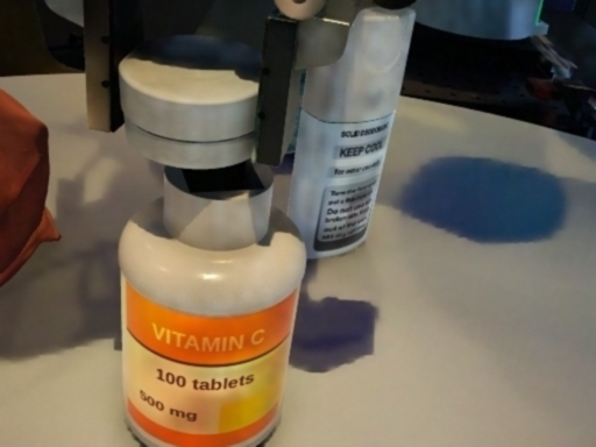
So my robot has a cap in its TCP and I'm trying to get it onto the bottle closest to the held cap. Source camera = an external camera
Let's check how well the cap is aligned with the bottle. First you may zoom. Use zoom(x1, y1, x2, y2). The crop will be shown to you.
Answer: zoom(20, 0, 340, 320)
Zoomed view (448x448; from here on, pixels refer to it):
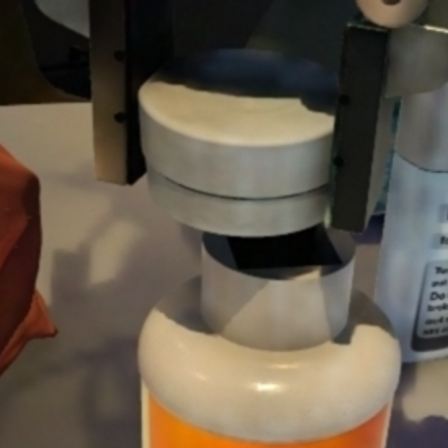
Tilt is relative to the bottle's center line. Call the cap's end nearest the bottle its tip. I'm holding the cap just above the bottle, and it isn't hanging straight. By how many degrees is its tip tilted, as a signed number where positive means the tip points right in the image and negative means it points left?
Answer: 2°
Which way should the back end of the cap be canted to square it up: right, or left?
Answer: It should be canted right.
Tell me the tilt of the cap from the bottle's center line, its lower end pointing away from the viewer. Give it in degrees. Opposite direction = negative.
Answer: 6
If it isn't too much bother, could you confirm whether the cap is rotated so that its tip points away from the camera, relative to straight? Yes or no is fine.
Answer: Yes
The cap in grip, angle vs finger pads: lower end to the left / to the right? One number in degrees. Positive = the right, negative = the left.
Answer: 0
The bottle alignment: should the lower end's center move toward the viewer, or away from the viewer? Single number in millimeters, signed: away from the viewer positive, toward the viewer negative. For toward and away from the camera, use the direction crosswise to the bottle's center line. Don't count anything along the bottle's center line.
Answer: 0.6
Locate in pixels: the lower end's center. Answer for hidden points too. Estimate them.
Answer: (248, 182)
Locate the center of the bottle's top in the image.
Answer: (280, 241)
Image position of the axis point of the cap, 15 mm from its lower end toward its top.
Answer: (249, 111)
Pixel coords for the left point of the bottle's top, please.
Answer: (201, 235)
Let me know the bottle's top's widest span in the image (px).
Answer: 155 px
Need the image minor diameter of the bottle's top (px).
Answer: 73 px
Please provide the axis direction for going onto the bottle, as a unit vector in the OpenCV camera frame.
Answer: [-0.13, 0.84, 0.53]
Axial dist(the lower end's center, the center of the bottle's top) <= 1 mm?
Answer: no
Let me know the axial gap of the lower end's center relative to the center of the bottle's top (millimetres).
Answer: 12.9 mm
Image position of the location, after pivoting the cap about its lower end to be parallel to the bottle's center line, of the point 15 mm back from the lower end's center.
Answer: (252, 108)
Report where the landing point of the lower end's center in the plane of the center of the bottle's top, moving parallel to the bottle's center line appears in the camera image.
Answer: (246, 240)
